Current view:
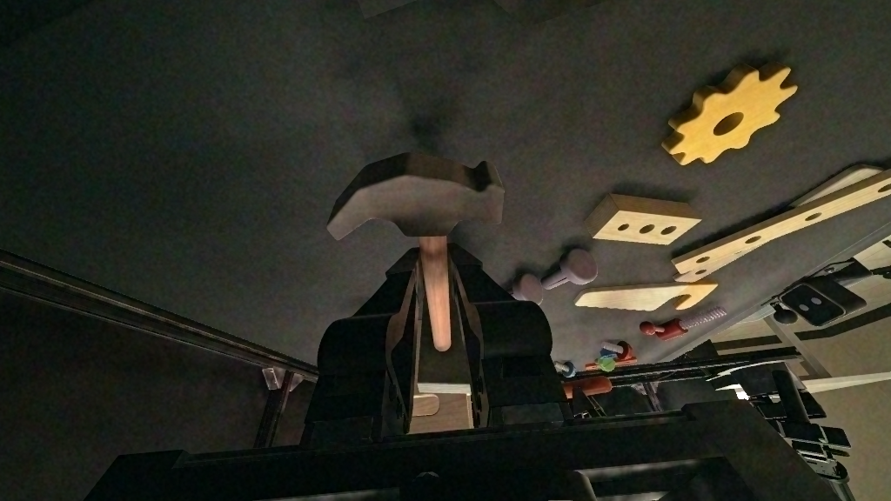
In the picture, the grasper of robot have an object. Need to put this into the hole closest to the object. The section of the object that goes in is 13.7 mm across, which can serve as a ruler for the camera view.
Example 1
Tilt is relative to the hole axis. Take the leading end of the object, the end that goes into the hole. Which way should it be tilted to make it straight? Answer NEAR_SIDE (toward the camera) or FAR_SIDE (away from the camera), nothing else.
FAR_SIDE

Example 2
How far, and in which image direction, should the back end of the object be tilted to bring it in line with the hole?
4° to the right

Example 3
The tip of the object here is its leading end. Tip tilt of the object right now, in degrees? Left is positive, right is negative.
-4°

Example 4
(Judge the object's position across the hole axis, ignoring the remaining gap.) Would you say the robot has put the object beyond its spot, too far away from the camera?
No

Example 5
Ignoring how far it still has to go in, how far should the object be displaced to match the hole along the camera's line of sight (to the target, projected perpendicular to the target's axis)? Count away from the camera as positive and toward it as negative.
+8.5 mm
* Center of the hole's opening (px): (440, 334)
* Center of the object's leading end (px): (442, 343)
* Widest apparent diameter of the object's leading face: 17 px
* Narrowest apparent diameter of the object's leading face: 16 px
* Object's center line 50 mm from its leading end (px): (439, 311)
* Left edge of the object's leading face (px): (434, 343)
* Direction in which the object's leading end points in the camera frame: [0.03, 0.69, 0.72]
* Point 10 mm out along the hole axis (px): (441, 330)
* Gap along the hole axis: 3.0 mm
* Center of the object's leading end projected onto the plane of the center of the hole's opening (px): (442, 345)
